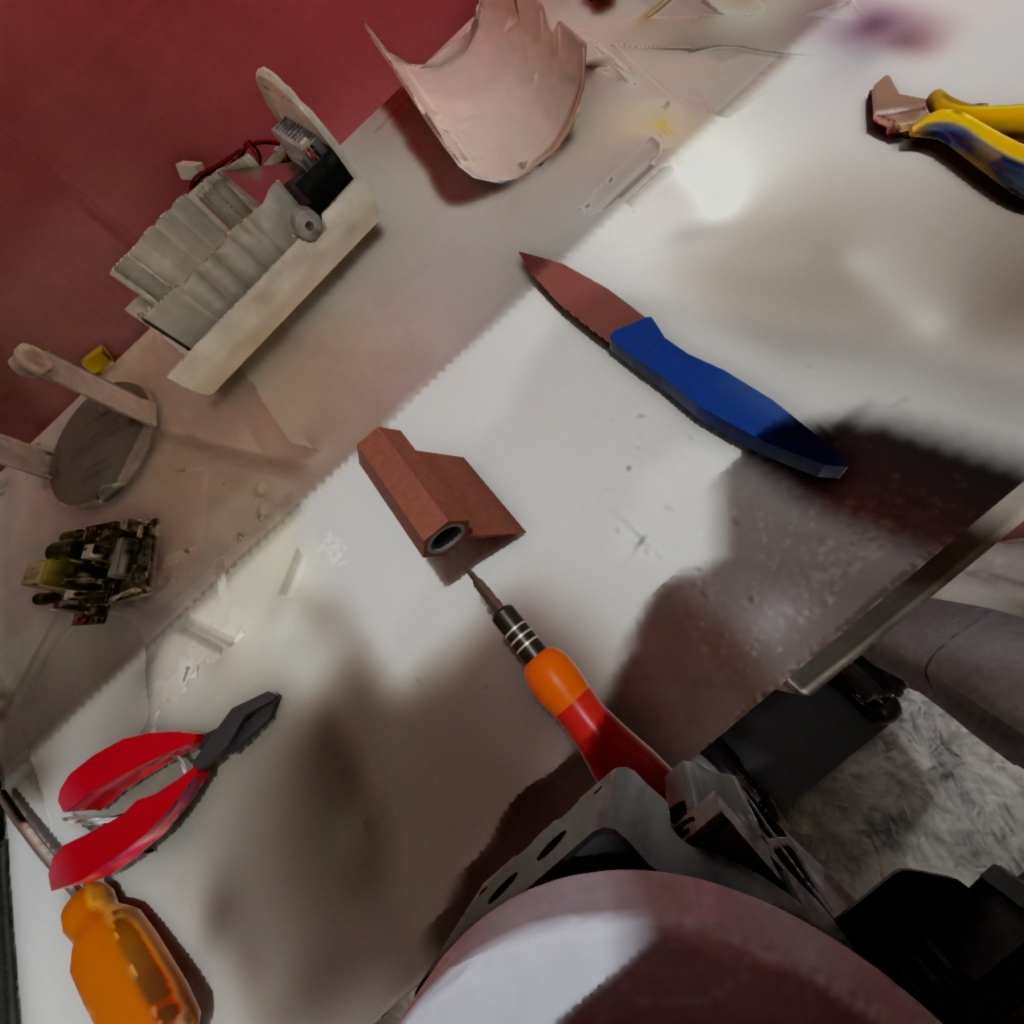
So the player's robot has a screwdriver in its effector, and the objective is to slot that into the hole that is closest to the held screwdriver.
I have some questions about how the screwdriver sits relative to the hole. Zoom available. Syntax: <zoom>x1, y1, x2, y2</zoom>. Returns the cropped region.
<zoom>400, 510, 540, 650</zoom>
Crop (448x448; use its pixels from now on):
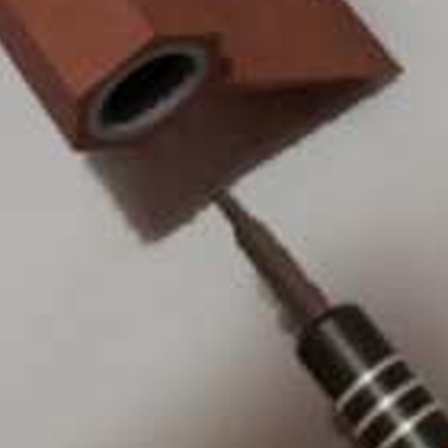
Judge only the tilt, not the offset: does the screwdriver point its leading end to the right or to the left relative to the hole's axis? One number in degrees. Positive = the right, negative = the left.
-2.3
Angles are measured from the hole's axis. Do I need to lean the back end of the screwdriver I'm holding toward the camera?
Yes.
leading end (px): (205, 175)
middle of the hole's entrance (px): (149, 92)
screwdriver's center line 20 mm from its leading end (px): (310, 309)
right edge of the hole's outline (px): (195, 59)
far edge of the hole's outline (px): (164, 113)
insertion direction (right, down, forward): [-0.58, -0.69, 0.44]
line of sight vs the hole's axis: 61.8 degrees
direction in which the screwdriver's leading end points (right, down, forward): [-0.62, -0.70, 0.35]
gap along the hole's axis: 12.9 mm
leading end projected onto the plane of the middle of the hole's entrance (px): (147, 95)
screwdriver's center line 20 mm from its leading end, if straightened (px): (302, 310)
